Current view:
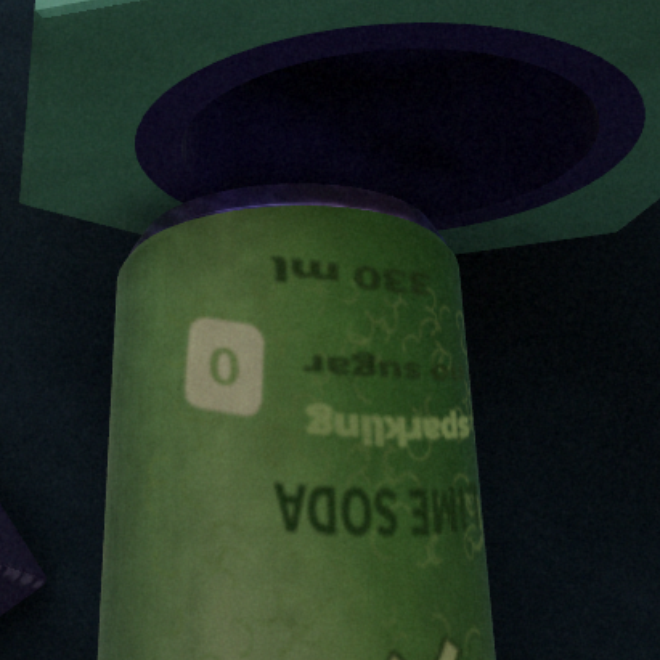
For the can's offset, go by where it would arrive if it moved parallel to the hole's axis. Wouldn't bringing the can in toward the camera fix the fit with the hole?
Yes
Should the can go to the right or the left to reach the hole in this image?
The right
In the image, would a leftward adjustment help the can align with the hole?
No
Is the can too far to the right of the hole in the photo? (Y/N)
N
